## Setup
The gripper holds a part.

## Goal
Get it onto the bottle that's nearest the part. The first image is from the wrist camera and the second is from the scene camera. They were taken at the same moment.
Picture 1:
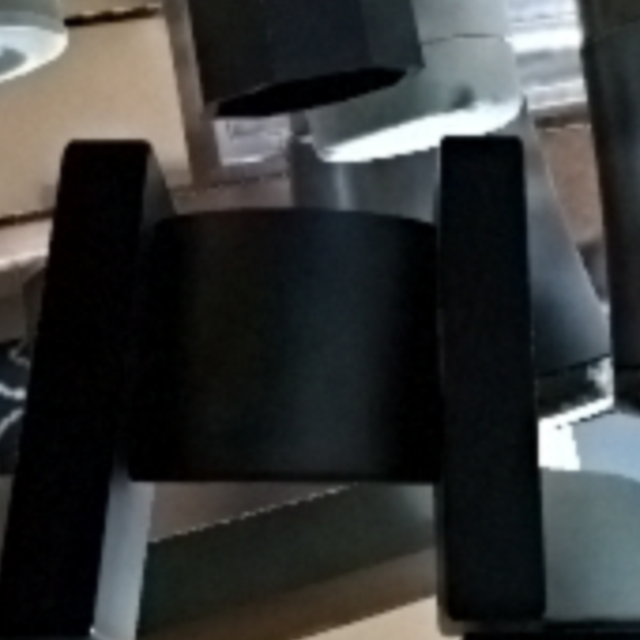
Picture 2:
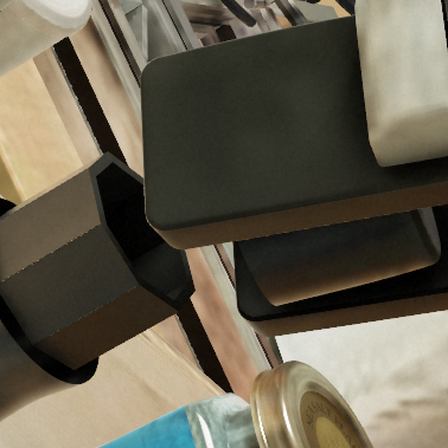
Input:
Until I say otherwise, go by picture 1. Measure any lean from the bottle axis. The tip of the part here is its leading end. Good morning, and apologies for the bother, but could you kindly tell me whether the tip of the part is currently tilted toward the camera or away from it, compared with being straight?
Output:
Away
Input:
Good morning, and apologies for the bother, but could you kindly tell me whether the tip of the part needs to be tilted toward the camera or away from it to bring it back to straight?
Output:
Toward
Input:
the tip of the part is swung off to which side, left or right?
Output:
right
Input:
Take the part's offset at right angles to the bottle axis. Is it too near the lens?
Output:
Yes
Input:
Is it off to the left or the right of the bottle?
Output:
left
